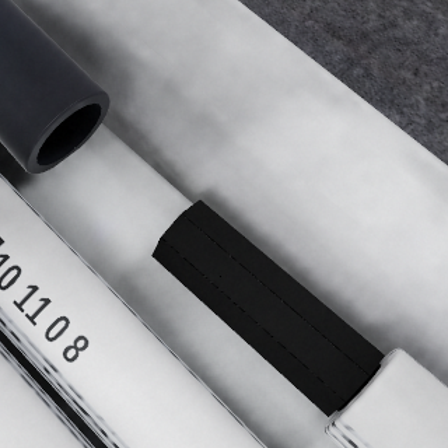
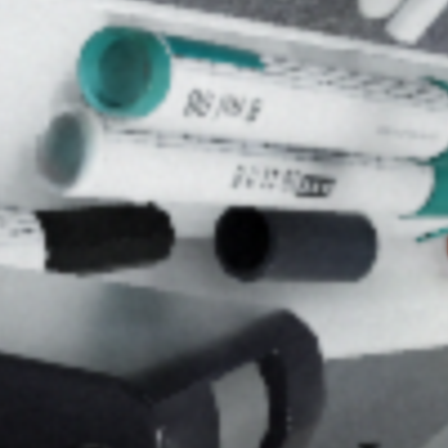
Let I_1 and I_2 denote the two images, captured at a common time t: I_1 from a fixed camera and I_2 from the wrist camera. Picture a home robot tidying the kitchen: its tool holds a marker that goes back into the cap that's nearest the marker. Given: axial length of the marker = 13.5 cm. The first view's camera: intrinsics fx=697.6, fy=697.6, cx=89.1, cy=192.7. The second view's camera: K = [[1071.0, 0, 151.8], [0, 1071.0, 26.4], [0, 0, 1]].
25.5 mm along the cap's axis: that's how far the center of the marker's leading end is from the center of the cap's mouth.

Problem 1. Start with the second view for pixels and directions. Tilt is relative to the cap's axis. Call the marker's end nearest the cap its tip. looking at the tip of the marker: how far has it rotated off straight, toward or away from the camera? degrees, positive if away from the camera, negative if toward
+3.3°

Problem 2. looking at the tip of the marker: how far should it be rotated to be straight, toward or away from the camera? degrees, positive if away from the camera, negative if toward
-3.3°

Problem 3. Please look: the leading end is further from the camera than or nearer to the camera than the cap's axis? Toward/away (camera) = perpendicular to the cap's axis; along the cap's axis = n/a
further

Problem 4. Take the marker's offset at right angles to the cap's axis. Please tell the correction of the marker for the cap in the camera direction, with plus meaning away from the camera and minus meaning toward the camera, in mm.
-5.0 mm

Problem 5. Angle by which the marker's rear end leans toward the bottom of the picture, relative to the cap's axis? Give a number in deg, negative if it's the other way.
6.9

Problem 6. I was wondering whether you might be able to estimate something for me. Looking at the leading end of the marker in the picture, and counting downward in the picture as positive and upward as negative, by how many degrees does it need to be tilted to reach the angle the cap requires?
+6.9°
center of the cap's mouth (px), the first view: (68, 133)
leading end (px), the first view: (178, 229)
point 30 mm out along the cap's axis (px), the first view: (184, 256)
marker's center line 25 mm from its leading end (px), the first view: (291, 328)
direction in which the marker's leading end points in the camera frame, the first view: [-0.69, -0.63, 0.35]
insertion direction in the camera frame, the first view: [-0.66, -0.71, 0.25]
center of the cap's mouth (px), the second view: (246, 238)
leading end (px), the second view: (151, 233)
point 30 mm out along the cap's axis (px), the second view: (153, 231)
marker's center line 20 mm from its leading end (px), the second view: (85, 241)
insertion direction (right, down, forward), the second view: [0.72, 0.18, 0.67]
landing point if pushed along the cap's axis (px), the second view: (229, 239)
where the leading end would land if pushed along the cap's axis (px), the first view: (83, 129)
